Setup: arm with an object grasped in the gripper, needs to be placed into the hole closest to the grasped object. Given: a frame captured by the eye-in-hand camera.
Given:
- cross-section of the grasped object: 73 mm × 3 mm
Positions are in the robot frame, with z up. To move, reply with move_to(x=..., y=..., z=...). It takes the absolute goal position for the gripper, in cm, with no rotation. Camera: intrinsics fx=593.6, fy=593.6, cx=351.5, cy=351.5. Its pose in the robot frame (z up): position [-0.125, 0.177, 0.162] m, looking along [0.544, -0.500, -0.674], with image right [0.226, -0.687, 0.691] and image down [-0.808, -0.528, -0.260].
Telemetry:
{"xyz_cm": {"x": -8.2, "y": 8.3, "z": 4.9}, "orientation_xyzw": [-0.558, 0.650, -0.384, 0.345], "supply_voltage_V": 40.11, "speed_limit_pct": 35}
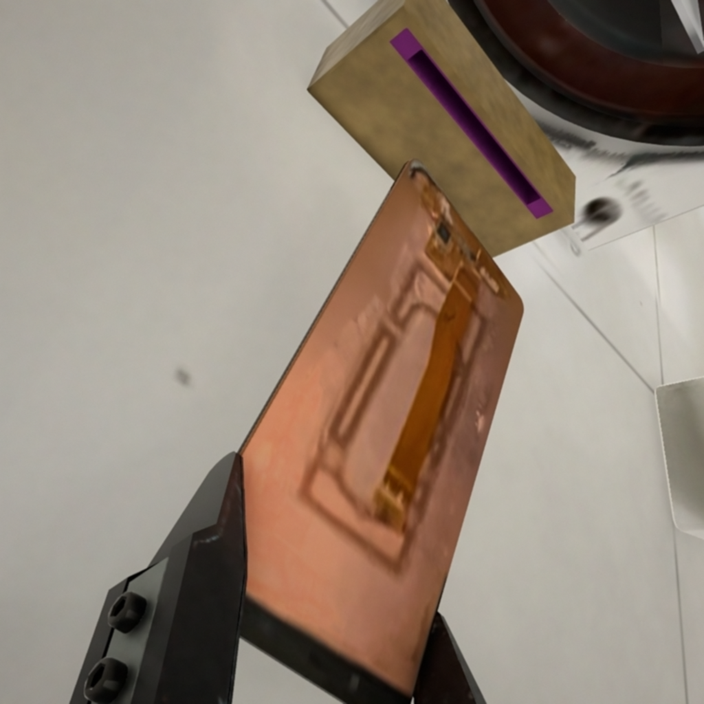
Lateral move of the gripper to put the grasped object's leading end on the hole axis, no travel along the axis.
move_to(x=-8.2, y=9.6, z=5.6)

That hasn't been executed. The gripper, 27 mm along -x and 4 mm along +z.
move_to(x=-10.9, y=8.3, z=5.3)
